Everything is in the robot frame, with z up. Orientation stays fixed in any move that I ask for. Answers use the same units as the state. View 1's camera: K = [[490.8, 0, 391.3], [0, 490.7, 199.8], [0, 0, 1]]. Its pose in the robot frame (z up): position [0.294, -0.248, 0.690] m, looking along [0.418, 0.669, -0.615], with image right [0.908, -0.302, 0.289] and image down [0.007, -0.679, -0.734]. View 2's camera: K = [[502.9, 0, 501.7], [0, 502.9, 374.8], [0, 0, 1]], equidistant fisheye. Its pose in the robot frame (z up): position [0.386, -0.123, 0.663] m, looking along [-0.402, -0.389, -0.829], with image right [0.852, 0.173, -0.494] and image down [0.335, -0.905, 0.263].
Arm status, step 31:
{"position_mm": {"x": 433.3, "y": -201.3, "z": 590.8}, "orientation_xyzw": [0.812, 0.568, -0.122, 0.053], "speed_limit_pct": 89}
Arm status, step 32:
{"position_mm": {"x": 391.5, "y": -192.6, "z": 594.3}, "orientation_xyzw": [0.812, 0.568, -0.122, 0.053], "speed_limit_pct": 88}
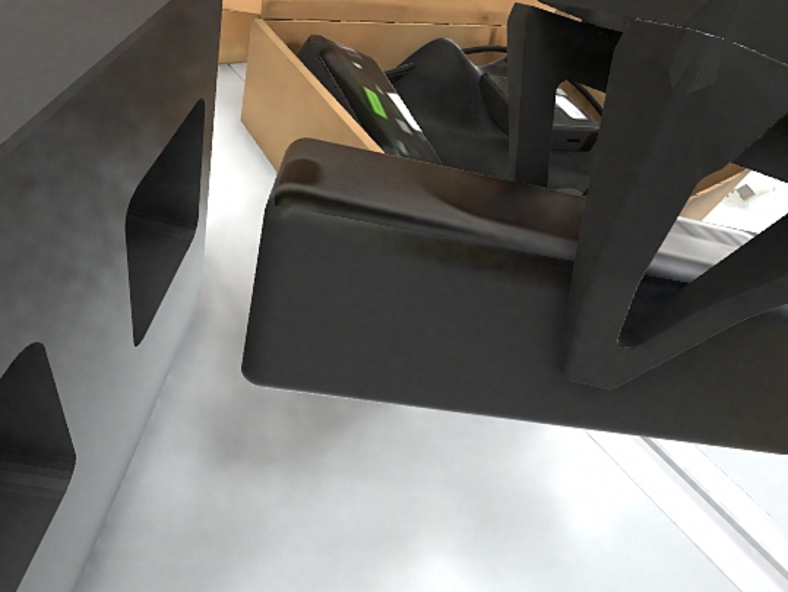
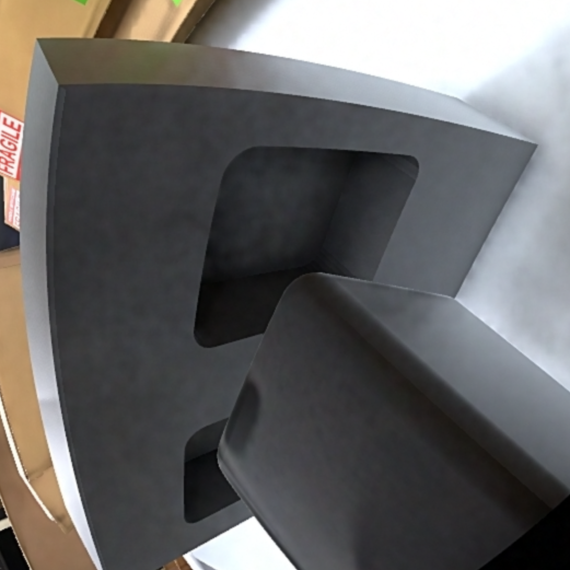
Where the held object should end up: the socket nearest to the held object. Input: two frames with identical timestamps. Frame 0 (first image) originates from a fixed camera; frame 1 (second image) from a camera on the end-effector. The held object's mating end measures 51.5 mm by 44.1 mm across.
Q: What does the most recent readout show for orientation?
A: [0.812, 0.568, -0.122, 0.053]
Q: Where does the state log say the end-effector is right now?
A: {"x": 391.5, "y": -192.6, "z": 594.3}
